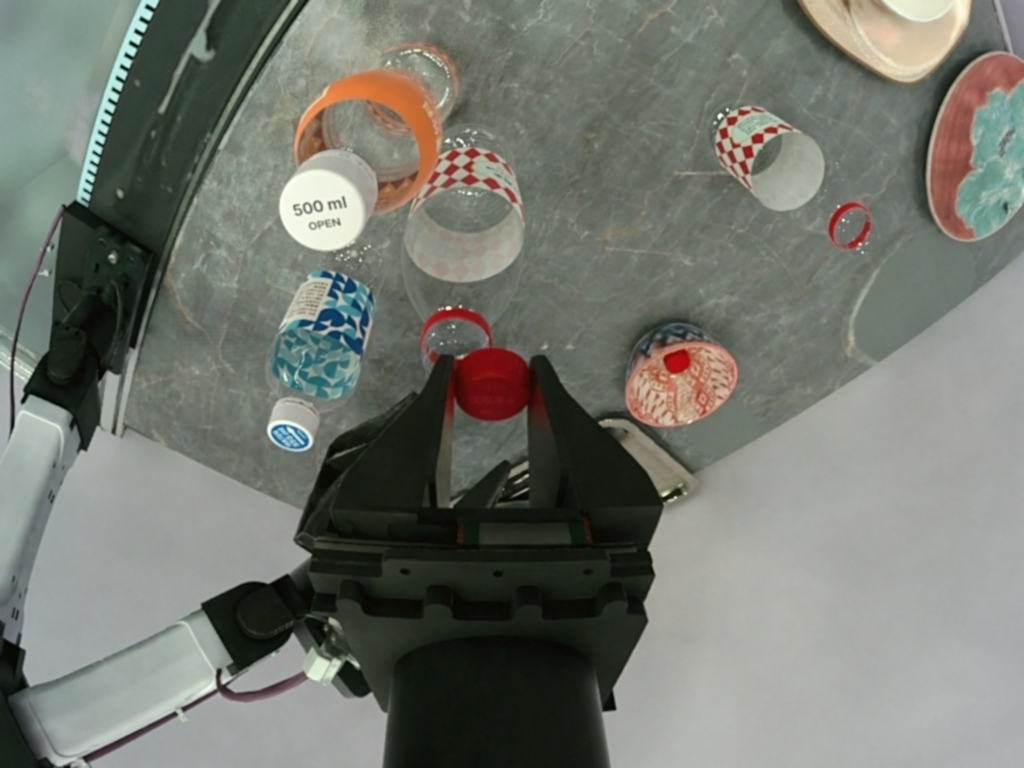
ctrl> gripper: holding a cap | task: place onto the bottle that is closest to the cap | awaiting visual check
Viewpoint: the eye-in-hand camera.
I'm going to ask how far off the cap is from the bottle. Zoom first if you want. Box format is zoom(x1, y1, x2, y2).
zoom(380, 260, 610, 490)
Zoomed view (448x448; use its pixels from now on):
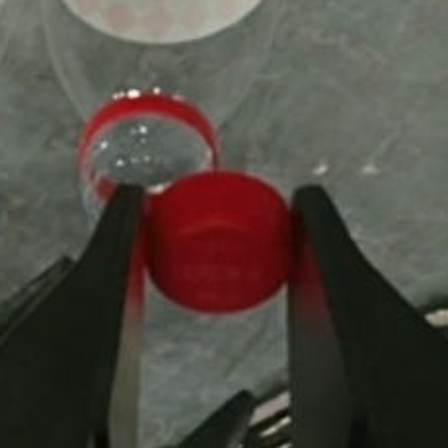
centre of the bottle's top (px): [145, 205]
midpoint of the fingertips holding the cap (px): [218, 244]
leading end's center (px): [218, 224]
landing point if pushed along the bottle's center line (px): [218, 220]
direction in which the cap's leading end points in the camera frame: [-0.03, -0.72, 0.69]
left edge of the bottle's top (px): [83, 204]
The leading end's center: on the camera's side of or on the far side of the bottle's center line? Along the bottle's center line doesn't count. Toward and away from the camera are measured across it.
far side
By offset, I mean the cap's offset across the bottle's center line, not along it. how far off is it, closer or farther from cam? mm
farther, 4 mm
